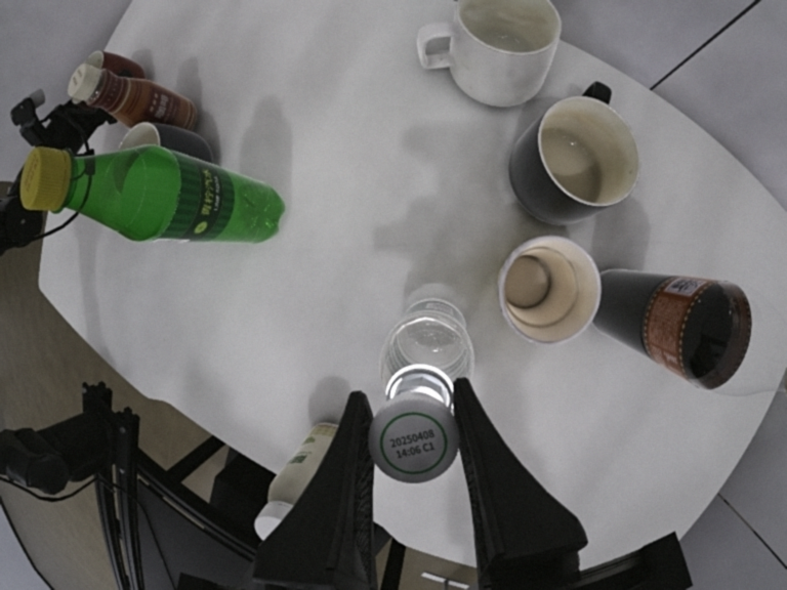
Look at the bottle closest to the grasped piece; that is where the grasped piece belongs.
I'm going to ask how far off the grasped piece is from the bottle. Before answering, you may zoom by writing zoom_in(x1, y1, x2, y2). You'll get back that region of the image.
zoom_in(320, 300, 500, 480)
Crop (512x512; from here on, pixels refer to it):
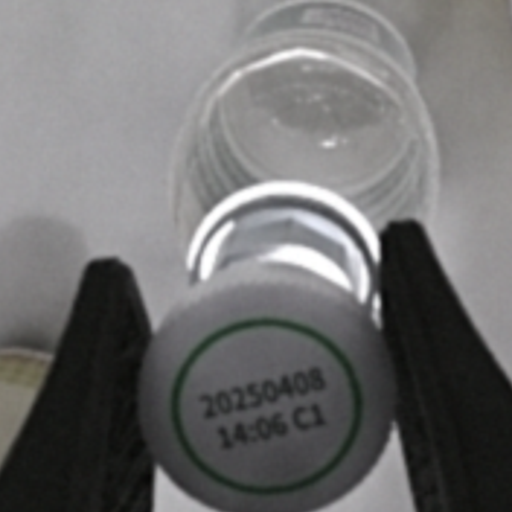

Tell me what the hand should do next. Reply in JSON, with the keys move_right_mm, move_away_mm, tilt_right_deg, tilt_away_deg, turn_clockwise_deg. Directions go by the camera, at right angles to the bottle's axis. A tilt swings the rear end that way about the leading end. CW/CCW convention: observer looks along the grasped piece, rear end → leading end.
{"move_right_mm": -0.4, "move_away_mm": 3.4, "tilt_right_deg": -2, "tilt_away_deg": 13, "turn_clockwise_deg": 0}
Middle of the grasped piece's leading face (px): (268, 375)
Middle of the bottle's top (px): (276, 319)
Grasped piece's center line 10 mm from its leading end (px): (267, 398)
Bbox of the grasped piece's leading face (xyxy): [149, 259, 388, 483]
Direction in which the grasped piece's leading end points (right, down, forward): [0.08, 0.11, 0.99]
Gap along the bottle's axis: 24 mm
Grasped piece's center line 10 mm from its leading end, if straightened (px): (261, 414)
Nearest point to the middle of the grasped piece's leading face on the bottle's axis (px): (261, 396)
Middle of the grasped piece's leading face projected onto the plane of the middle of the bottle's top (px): (282, 300)
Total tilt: 13°
